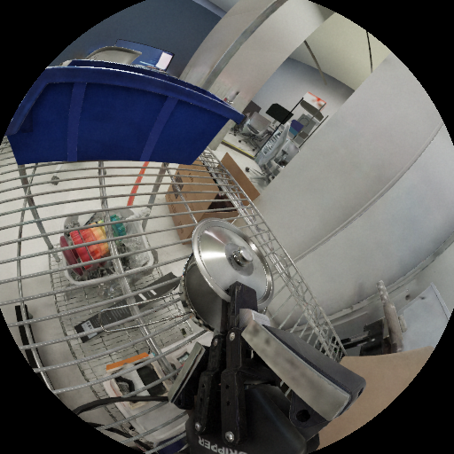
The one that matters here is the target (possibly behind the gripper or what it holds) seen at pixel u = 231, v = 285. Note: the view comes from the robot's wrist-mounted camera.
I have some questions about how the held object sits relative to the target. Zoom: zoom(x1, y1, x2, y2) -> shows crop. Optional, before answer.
zoom(120, 160, 310, 350)
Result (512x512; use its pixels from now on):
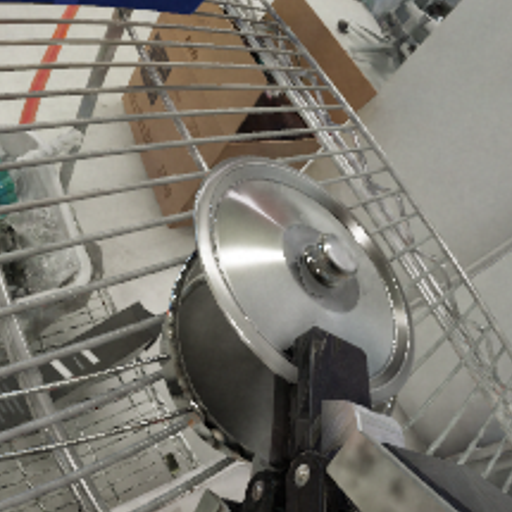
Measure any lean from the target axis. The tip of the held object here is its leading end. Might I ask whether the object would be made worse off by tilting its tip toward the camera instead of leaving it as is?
Yes
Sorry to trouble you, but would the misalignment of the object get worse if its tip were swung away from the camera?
No
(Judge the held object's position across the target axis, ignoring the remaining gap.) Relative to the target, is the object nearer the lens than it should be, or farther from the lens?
Farther
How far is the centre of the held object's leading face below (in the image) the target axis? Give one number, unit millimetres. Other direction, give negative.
-16.5
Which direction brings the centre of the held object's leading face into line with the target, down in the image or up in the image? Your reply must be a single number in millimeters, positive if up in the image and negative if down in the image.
-16.5
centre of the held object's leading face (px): [314, 273]
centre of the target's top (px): [301, 338]
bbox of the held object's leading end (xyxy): [207, 176, 396, 390]
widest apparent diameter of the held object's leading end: 249 px
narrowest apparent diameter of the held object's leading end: 142 px
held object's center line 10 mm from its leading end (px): [334, 258]
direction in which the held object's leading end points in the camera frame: [-0.63, 0.62, 0.46]
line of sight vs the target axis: 41 degrees
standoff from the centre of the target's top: 19.7 mm
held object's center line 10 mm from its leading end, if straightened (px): [331, 260]
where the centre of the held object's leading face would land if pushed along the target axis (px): [283, 297]
